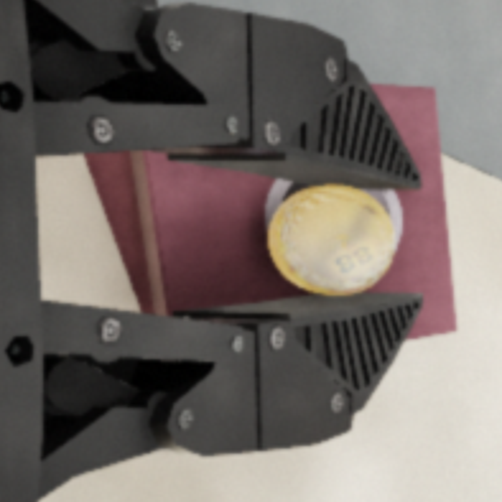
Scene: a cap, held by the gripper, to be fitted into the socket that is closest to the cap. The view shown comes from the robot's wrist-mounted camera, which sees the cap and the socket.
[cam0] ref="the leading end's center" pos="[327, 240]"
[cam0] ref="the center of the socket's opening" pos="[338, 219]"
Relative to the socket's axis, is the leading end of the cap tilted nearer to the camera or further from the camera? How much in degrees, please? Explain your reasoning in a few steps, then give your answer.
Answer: If it were straight, the cap would be seen about 17° from end-on
It's seen about 11° from end-on
Its tail end leans 17 - 11 = 6° nearer to the camera, so its leading end points further from the camera
Answer: Further, 6°
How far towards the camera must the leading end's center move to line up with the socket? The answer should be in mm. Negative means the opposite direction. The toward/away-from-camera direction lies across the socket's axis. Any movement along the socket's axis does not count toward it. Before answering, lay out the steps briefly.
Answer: Leading end at [327, 240], socket at [338, 219]
Gap along the axis ≈ 13.0 mm
Pushed straight in, it lands at [313, 239]
Its miss has a component of 25.1 px nearer to the camera
Scale that way ≈ 3.43 px/mm
Offset = 25.1 / 3.43 = 7.3 mm
Answer: -7.3
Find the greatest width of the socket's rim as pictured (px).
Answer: 112 px
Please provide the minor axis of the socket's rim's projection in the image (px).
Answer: 105 px
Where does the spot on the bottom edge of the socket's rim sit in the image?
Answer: [340, 272]
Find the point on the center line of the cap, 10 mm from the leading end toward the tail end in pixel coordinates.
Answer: [335, 240]
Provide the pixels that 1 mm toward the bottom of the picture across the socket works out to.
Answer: 3.3
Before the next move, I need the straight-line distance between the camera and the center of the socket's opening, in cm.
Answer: 23.8 cm
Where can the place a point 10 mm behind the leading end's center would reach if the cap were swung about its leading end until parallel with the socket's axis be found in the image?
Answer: [339, 240]
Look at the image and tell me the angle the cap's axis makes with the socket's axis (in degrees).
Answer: 6°
